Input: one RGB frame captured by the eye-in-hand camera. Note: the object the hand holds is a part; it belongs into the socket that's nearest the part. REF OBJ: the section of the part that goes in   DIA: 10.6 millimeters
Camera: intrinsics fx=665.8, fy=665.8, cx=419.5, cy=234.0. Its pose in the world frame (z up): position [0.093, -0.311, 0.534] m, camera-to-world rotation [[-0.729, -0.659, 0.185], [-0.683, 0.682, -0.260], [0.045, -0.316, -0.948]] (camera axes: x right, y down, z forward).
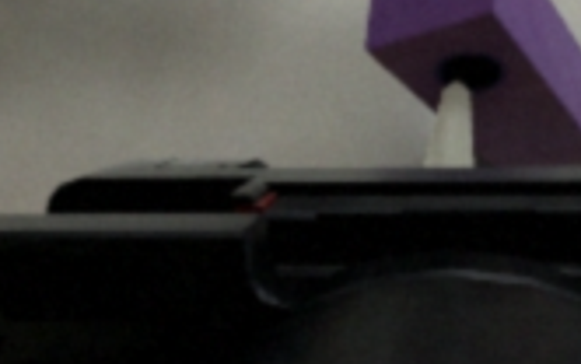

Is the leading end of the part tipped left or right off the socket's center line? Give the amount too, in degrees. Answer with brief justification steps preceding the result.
Leading end at [457, 84]
20 mm back along its center line: [449, 163]
If it were straight, that would be at [452, 159]
The difference has a component of 2.2 px left
At about 4.26 px/mm, that's 2.2 / 4.26 = 0.5 mm
Its tail end leans asin(0.5 / 20) = 1° that way, so its leading end points right
So: Right, 1 degree

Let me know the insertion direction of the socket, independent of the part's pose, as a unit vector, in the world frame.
[0.63, -0.78, 0.00]

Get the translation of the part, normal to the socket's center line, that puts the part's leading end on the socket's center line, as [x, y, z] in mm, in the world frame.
[-2.4, -1.9, 0.0]

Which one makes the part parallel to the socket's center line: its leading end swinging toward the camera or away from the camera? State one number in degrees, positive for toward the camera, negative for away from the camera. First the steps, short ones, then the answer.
If it were straight, the part would be seen about 59° from end-on
It's seen about 66° from end-on
Its tail end leans 66 - 59 = 7° away from the camera, so its leading end points toward the camera
So: -7
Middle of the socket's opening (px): [470, 73]
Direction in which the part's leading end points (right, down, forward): [0.10, -0.98, 0.19]
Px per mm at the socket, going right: 4.1
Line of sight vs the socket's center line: 58 degrees
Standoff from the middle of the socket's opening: 3.6 mm
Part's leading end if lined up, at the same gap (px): [469, 85]
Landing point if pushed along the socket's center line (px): [457, 71]
